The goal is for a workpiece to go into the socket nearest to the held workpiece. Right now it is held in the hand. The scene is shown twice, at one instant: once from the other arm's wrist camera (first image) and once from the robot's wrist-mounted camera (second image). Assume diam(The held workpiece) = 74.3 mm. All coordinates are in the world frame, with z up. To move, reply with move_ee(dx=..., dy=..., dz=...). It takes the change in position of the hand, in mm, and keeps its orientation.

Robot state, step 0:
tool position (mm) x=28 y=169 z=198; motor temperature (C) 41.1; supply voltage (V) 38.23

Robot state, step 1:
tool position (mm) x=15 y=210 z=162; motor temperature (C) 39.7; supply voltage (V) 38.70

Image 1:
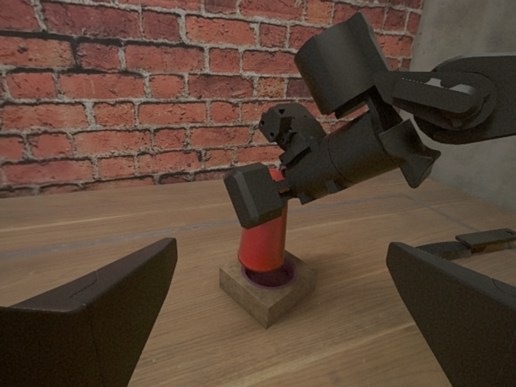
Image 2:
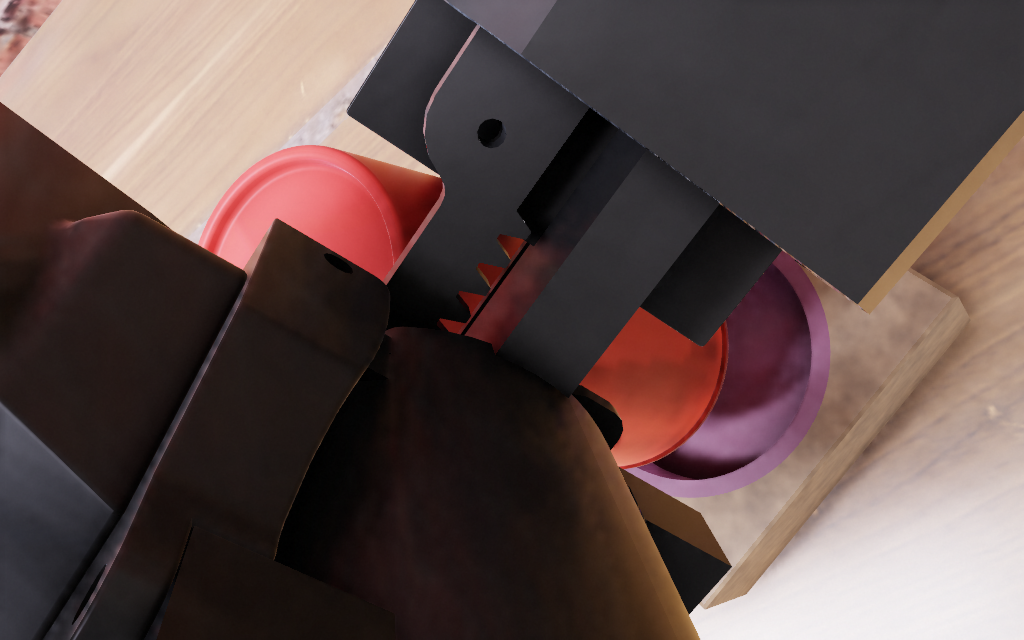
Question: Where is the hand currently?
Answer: x=15 y=210 z=162
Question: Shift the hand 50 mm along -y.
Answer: move_ee(dx=0, dy=-50, dz=0)
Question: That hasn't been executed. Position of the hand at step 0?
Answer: x=28 y=169 z=198
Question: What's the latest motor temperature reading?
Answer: 39.7 C
